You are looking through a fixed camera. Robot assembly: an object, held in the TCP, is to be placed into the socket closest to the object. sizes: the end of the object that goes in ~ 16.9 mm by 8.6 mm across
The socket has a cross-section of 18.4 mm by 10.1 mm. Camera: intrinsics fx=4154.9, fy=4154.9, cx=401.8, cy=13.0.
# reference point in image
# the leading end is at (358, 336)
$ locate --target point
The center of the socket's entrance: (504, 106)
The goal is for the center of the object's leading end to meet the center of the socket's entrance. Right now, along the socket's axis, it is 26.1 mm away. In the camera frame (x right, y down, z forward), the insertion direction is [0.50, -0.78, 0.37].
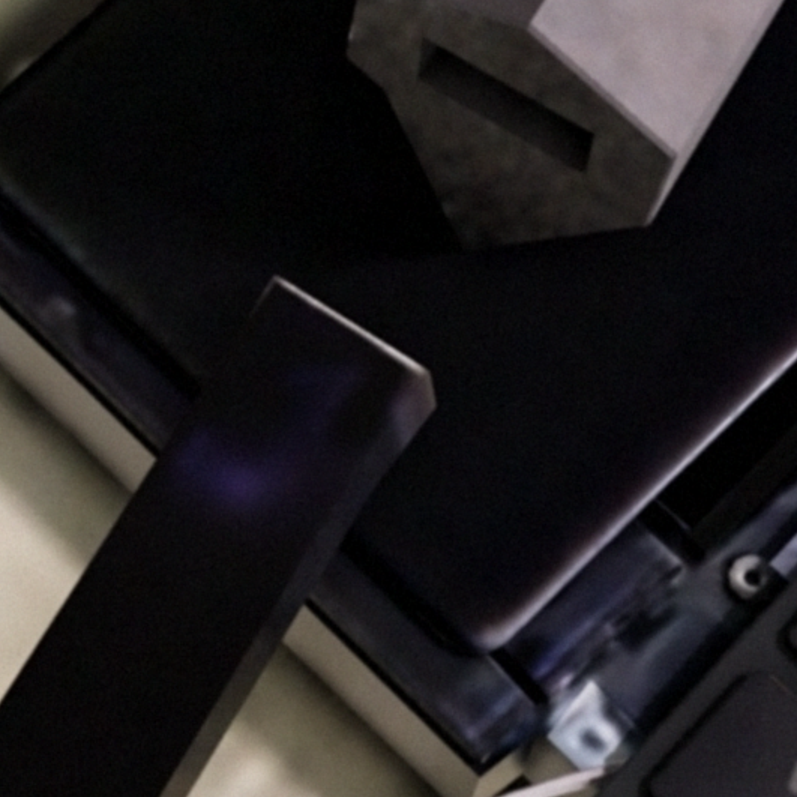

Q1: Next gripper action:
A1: Twist the object 7 deg clockwise, as seen from its tail end. Then guide it straight in.
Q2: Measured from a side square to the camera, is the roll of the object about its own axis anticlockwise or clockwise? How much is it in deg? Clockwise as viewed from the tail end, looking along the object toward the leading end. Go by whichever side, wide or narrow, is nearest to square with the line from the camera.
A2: anticlockwise, 13 deg
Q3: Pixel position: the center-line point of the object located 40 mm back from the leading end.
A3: (117, 716)
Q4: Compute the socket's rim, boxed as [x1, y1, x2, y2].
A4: [413, 36, 597, 174]
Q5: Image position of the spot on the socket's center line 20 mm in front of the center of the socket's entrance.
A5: (394, 283)
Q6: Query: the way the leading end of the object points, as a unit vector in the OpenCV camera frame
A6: [0.51, -0.79, 0.34]
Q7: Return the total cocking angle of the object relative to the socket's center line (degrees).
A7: 2 deg
